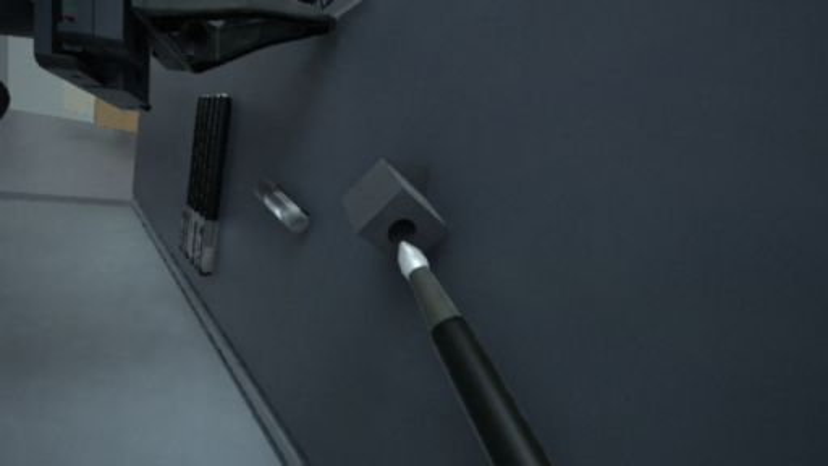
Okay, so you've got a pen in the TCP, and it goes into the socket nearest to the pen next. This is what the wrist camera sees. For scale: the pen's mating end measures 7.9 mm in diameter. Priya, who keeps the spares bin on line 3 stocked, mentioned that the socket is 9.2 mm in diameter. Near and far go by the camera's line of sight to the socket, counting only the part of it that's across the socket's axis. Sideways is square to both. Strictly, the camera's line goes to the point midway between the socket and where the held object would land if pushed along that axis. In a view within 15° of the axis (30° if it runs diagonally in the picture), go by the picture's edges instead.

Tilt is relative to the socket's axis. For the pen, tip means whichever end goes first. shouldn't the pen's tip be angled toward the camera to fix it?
no

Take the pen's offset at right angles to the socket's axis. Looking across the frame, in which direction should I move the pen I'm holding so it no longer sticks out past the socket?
To the right.

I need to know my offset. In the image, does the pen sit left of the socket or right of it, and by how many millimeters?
Left of it, 1.6 mm

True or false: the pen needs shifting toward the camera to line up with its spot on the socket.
True
